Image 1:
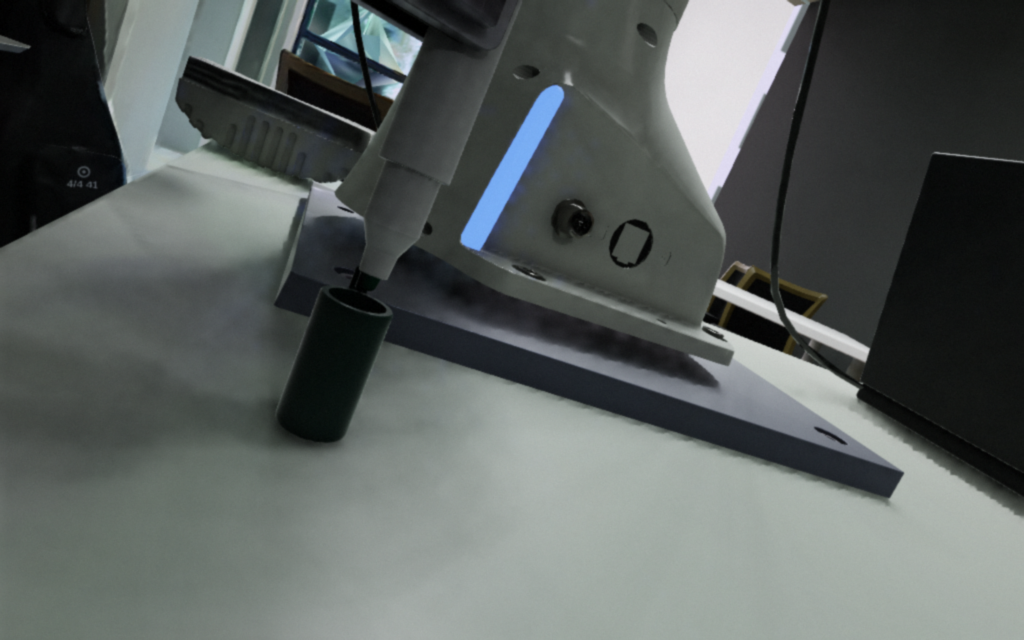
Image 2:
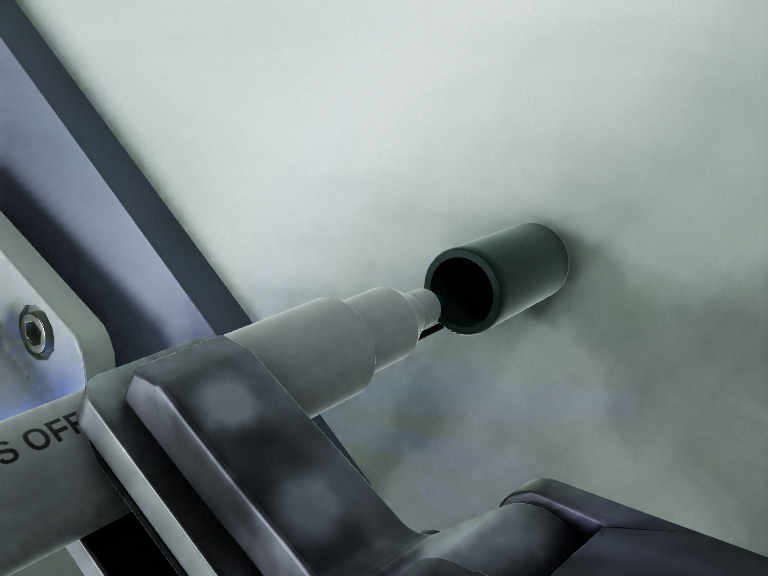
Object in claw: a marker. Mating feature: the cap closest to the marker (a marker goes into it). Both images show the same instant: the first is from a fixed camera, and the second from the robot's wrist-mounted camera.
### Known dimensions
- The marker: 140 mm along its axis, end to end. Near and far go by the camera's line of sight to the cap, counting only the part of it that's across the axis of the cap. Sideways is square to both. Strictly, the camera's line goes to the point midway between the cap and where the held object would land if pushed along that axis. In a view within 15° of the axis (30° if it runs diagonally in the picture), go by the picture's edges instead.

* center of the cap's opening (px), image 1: (357, 300)
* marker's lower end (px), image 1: (366, 290)
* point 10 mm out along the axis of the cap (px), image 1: (372, 261)
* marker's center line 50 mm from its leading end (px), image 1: (446, 88)
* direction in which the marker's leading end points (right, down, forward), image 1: [-0.39, 0.91, 0.12]
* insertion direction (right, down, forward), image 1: [-0.39, 0.90, 0.19]
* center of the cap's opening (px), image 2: (461, 292)
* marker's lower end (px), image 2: (438, 300)
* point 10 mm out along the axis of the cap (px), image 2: (434, 304)
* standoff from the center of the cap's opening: 2.2 mm
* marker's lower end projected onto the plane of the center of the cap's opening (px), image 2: (444, 297)
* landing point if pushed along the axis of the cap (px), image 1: (363, 298)

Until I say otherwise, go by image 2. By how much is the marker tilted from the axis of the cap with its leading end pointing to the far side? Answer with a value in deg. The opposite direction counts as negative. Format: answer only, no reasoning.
-4

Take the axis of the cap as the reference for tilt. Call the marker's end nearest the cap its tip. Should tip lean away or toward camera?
away

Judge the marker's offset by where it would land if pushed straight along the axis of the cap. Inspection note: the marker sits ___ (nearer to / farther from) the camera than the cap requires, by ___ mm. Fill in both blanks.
Farther from, 4.1 mm

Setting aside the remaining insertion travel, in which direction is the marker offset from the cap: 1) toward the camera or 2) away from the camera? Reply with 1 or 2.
2
